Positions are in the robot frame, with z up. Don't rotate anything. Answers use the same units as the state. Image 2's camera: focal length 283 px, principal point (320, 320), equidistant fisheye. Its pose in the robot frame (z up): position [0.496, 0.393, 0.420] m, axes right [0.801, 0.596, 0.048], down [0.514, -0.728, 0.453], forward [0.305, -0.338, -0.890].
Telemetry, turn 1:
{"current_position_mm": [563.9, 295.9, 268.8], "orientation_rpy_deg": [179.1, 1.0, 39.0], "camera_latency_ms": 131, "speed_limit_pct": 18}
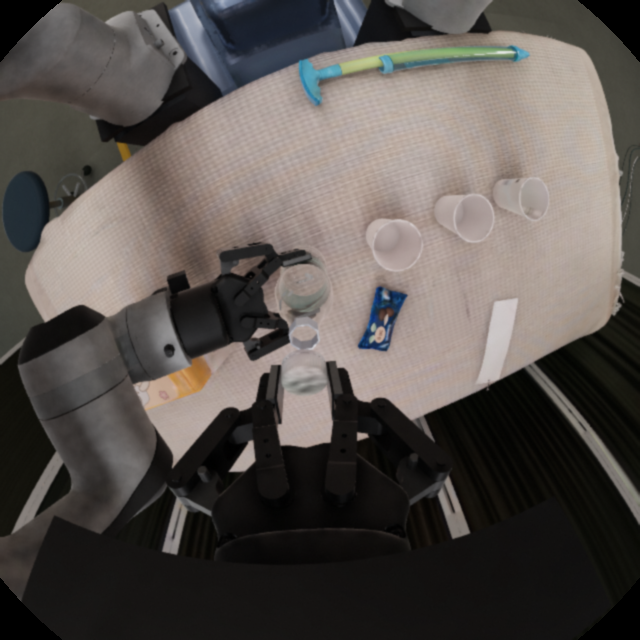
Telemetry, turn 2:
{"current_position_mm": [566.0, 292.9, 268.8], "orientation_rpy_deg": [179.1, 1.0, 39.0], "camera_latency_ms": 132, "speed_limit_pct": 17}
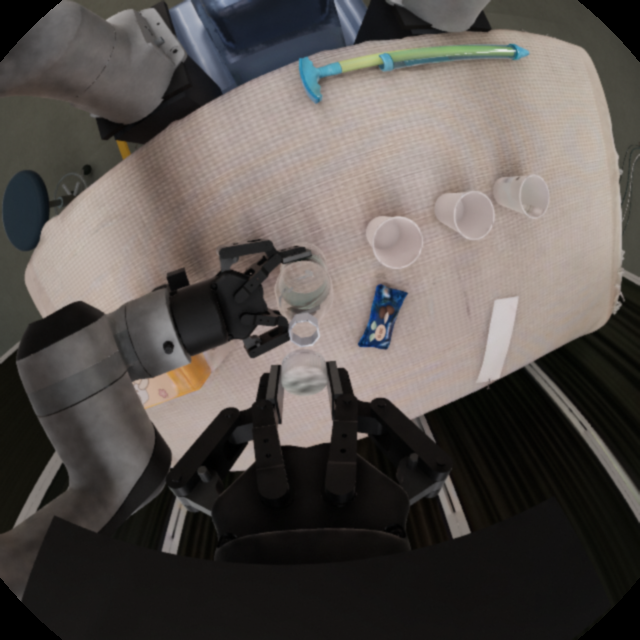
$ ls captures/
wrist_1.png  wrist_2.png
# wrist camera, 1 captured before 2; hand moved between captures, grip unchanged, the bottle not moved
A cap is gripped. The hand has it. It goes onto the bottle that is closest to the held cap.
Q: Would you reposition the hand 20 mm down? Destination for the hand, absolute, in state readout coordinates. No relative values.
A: [566.0, 292.9, 248.8]
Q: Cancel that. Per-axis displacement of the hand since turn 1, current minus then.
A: [2.1, -3.0, 0.0]
